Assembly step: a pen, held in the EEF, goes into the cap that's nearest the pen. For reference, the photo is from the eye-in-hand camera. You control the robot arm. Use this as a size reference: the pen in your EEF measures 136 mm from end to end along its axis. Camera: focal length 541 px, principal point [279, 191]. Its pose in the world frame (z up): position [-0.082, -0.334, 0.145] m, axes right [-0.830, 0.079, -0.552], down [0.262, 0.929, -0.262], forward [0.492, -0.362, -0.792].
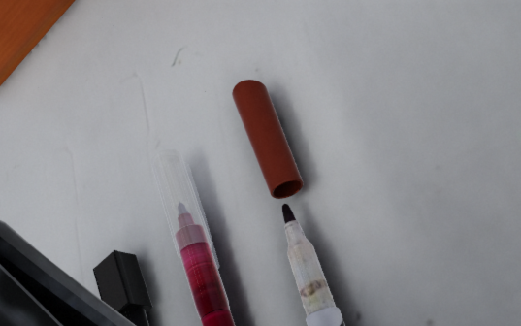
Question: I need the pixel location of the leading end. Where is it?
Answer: [284, 204]

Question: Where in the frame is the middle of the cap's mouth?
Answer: [287, 189]

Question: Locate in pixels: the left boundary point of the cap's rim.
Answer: [273, 195]

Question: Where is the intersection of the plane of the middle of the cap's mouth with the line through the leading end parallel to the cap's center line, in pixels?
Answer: [280, 194]

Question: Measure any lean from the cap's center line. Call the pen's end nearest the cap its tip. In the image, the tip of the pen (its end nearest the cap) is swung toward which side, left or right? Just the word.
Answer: right

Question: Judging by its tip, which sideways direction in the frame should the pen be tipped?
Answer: Left

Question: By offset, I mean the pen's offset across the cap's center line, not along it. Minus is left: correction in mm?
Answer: 2.4 mm

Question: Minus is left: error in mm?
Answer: -2.4 mm

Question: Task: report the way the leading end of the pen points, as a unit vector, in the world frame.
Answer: [0.25, -0.97, 0.01]

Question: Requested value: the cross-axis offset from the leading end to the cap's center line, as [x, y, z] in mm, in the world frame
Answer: [-2.8, -0.8, 0.5]

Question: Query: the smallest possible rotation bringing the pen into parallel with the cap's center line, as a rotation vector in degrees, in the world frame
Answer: [-1, 0, 2]

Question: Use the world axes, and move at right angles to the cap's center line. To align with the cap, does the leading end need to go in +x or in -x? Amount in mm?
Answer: -x, 2.8 mm

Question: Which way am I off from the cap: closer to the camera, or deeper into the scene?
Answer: Deeper into the scene.

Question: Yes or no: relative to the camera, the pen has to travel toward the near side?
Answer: Yes

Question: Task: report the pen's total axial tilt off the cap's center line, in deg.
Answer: 2°
